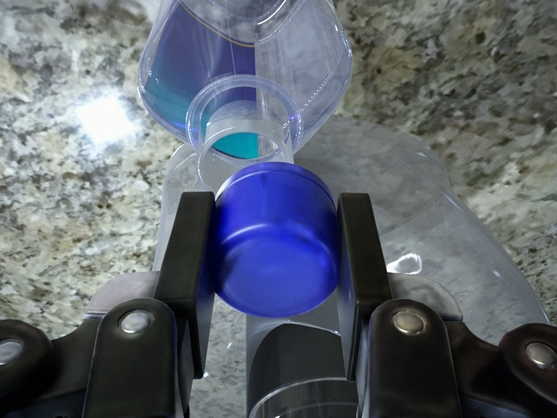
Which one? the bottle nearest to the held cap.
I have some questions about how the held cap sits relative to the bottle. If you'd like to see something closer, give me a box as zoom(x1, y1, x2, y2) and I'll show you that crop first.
zoom(110, 110, 390, 390)
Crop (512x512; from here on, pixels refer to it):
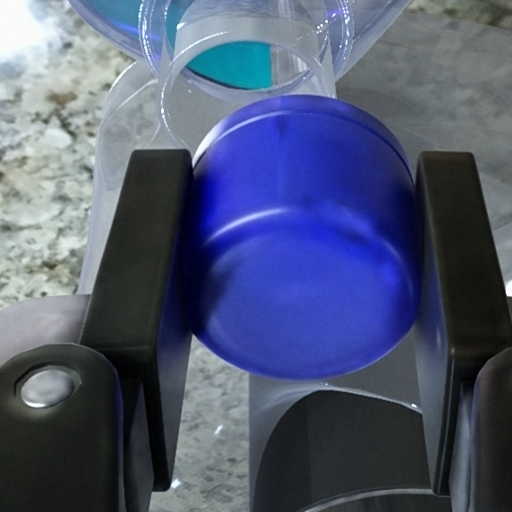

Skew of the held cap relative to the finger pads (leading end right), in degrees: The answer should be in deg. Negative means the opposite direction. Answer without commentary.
0

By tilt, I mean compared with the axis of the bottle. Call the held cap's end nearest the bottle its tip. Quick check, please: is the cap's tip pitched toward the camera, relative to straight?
No

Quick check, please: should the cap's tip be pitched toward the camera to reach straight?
Yes

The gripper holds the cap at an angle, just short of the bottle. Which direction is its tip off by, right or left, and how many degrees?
Right, 3 degrees

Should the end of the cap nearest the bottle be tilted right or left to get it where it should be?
left

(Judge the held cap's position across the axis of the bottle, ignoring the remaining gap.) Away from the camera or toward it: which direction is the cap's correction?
Toward the camera.

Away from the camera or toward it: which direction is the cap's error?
Away from the camera.

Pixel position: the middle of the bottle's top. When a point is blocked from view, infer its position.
(247, 107)

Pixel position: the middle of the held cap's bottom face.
(301, 189)

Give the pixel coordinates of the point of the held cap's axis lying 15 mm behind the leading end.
(300, 260)

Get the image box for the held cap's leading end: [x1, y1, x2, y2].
[189, 92, 412, 273]

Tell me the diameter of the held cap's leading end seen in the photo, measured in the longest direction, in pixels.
224

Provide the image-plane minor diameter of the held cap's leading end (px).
180

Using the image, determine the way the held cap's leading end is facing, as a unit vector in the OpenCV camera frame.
[0.00, -0.59, 0.81]

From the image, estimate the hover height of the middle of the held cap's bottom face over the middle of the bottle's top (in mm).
9.5

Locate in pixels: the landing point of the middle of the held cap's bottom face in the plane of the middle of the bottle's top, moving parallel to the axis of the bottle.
(298, 146)

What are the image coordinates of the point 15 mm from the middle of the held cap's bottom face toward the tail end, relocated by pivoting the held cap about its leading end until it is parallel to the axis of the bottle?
(306, 266)

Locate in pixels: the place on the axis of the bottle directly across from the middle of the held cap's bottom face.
(247, 149)
